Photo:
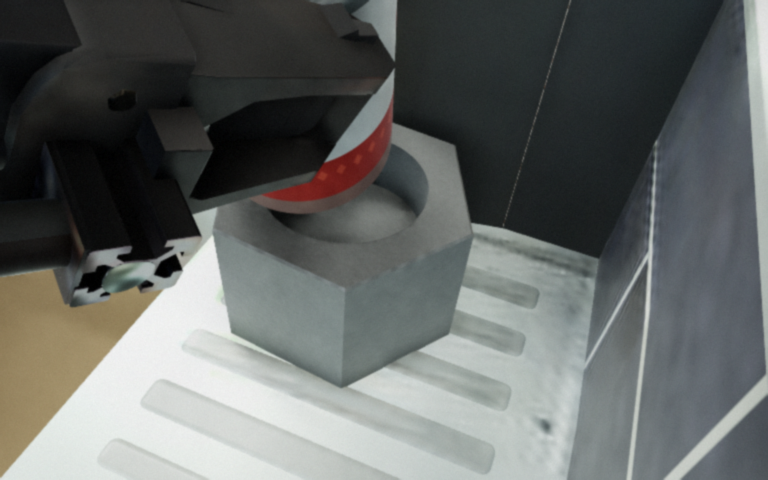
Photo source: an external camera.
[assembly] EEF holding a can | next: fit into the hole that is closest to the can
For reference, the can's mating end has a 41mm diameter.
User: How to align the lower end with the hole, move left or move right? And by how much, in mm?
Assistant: right, 9.9 mm
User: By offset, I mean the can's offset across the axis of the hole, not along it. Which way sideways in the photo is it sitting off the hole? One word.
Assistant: left
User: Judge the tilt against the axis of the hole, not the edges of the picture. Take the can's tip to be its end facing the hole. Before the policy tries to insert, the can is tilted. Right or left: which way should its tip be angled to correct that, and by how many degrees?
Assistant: Left, 4 degrees
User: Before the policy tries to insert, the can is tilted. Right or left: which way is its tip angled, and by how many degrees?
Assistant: Right, 4 degrees
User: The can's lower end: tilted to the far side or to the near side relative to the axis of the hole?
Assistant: far side
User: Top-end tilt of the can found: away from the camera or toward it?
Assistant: The top end is tilted 22° toward the camera.
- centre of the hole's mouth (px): (345, 182)
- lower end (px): (305, 135)
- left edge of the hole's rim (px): (260, 181)
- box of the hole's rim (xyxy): [260, 132, 428, 243]
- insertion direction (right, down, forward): [-0.07, 0.69, 0.72]
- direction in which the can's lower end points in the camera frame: [-0.01, 0.37, 0.93]
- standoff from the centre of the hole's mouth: 14.0 mm
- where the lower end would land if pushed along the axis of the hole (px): (306, 181)
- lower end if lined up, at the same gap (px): (346, 137)
